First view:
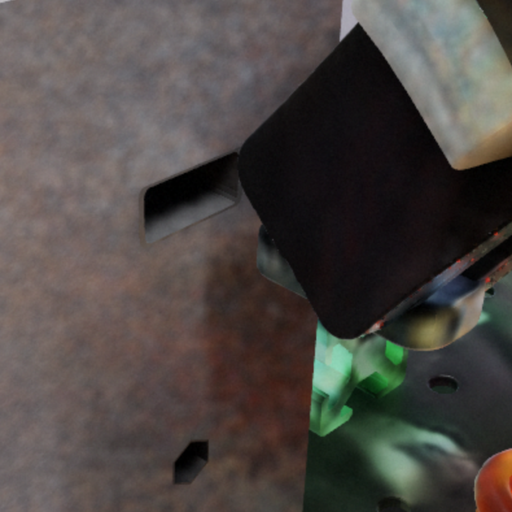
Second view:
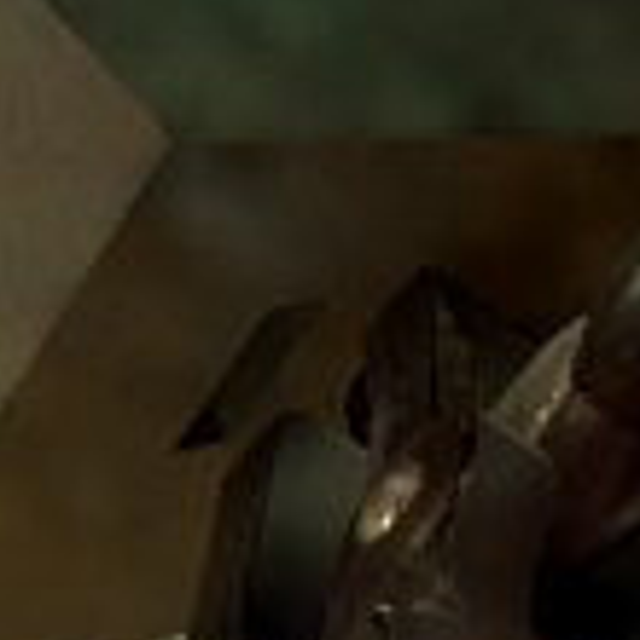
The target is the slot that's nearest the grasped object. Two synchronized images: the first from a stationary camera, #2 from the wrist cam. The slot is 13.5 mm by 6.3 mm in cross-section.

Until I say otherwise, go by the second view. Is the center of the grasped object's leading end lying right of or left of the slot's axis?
Right
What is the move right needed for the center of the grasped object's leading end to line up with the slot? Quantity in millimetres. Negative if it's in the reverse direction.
-8.9
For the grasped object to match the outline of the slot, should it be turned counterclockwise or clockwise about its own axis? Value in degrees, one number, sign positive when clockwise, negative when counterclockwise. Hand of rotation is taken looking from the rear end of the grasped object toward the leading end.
-2.5
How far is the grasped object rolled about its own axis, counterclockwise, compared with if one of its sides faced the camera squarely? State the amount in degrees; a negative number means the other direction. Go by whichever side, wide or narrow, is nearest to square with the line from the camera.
26.9
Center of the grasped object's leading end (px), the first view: (280, 229)
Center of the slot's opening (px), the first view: (193, 196)
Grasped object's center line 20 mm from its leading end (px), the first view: (430, 302)
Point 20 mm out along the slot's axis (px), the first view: (343, 270)
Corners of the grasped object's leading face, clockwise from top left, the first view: (248, 223), (314, 195), (310, 235), (245, 265)
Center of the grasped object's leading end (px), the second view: (389, 349)
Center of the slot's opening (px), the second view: (247, 379)
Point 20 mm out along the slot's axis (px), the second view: (424, 581)
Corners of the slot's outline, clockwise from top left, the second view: (267, 313), (322, 307), (228, 440), (172, 450)
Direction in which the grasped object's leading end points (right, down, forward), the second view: [-0.61, -0.69, 0.40]
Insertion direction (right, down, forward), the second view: [-0.62, -0.68, 0.40]
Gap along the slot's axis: 5.5 mm
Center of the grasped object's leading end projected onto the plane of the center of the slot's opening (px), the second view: (341, 296)
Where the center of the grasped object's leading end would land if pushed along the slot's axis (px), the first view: (242, 211)
